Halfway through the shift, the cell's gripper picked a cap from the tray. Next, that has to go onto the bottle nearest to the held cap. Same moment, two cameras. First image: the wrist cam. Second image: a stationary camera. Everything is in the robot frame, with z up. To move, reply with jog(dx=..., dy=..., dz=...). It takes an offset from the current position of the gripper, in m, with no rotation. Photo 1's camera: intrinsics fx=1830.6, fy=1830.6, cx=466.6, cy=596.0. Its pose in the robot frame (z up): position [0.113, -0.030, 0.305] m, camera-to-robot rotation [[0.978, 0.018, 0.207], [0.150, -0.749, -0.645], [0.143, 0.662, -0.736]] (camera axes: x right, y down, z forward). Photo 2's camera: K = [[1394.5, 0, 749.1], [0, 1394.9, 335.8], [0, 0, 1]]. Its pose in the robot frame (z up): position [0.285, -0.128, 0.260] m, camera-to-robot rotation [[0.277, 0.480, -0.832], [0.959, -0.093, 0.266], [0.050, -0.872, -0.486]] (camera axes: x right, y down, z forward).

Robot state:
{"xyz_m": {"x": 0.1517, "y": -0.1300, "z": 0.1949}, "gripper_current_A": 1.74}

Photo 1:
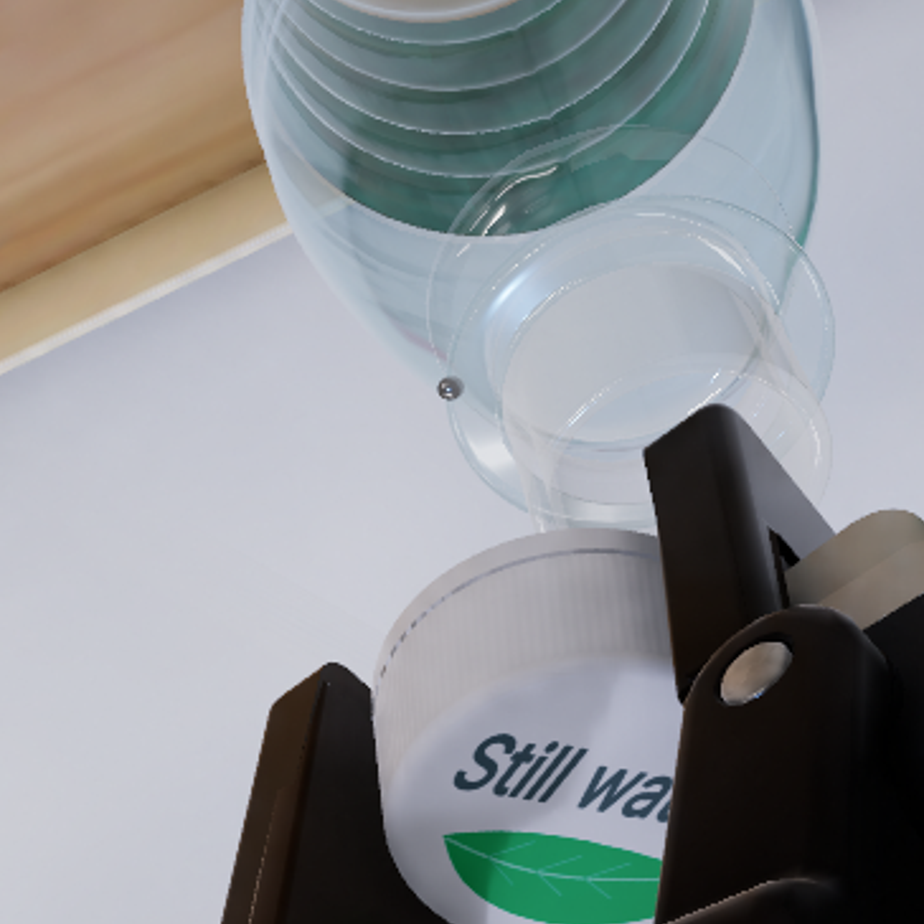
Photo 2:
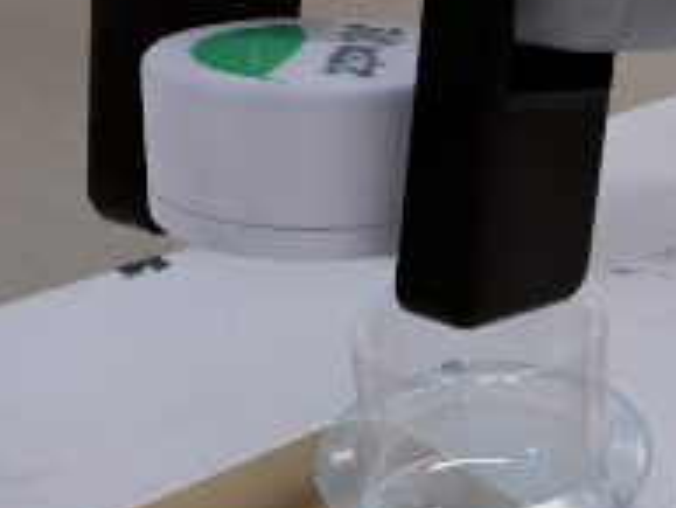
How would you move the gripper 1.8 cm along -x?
jog(dx=-0.0180, dy=0.0000, dz=0.0000)
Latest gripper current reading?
1.74 A
